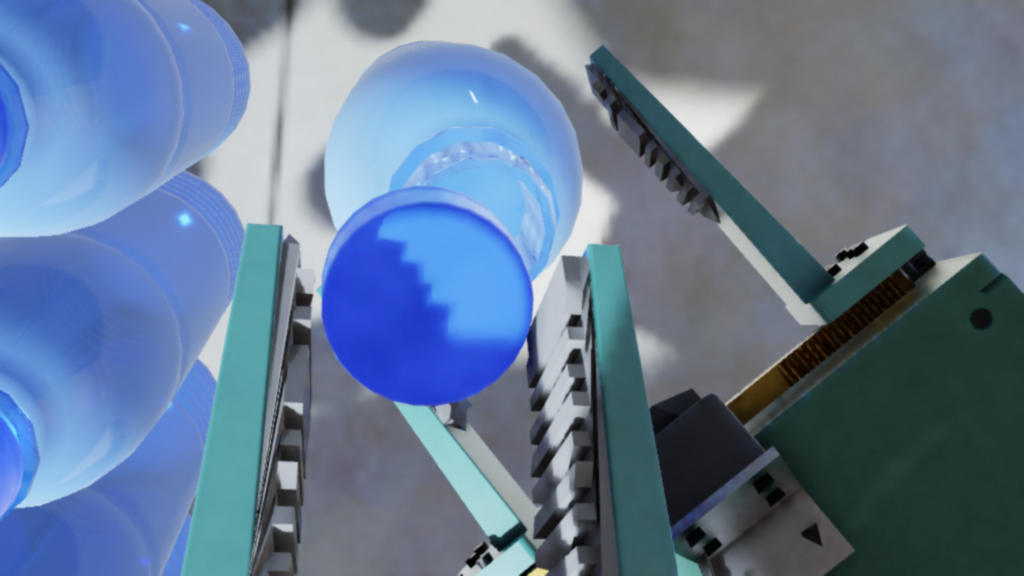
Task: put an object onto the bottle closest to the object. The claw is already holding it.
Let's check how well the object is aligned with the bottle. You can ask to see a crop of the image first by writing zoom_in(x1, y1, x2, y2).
zoom_in(200, 40, 620, 460)
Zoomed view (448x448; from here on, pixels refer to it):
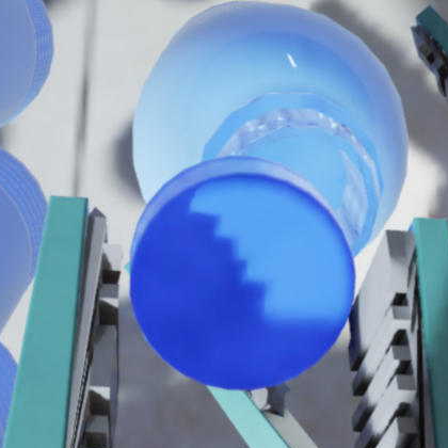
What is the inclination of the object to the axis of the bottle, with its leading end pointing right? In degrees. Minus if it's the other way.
-1
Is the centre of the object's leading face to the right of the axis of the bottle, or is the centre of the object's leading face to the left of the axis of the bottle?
Left
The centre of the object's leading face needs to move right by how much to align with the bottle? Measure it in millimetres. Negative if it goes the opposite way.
+9.9
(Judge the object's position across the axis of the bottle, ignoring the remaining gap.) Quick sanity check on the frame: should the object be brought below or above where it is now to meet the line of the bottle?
Above
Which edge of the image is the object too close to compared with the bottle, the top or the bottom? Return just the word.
bottom
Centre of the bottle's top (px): (299, 205)
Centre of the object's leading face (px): (239, 261)
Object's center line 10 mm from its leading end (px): (243, 280)
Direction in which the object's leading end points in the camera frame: [-0.15, -0.24, 0.96]
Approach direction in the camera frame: [-0.13, -0.26, 0.96]
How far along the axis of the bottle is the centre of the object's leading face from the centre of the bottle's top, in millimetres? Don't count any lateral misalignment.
Hard to tell when looking along the axis: about 12 to 28 mm. A look from the side would help.
